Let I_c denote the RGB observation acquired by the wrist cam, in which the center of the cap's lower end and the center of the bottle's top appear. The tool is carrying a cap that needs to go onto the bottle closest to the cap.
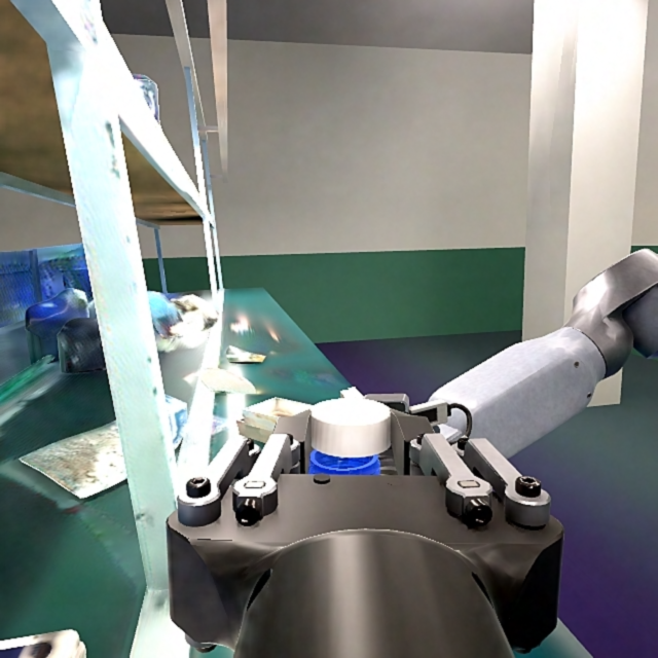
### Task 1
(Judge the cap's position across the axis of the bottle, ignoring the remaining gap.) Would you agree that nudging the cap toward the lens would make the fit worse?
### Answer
No
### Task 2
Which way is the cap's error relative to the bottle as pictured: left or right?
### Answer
Right
